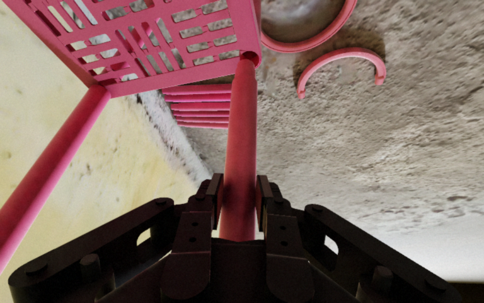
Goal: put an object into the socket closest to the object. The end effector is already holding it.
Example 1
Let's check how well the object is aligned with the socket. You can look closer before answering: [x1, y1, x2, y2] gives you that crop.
[200, 20, 310, 130]
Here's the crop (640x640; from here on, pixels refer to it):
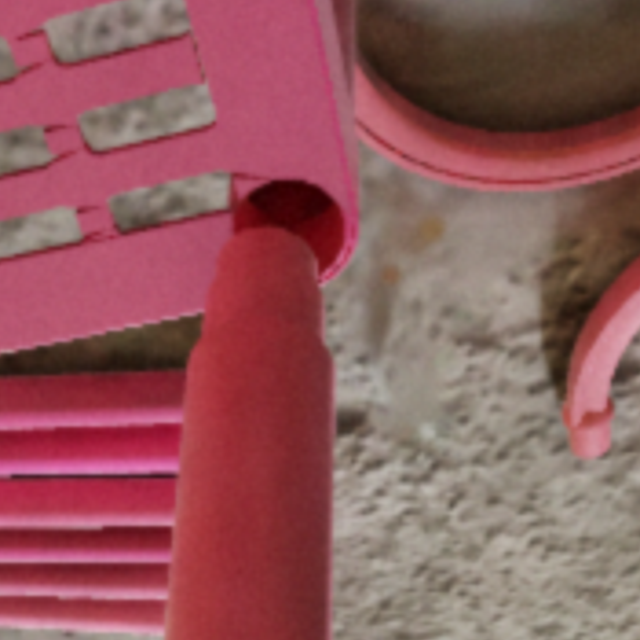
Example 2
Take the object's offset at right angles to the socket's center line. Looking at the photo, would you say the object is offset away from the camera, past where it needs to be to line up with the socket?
No
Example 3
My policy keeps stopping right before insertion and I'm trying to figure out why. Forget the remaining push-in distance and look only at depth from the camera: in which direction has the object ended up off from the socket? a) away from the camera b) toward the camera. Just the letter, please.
b
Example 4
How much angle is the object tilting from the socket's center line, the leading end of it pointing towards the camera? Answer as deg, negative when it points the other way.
9
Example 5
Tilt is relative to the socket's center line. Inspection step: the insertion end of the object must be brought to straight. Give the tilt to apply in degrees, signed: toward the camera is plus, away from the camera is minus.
-9°
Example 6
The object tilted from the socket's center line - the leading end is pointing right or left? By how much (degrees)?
1° left
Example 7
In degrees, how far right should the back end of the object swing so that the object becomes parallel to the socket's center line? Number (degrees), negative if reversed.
-1
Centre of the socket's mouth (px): (289, 232)
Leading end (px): (266, 269)
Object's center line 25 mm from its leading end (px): (261, 375)
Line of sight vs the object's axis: 41°
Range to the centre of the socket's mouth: 25.9 cm
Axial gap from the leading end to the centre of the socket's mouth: 20 mm
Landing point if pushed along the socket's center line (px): (271, 206)
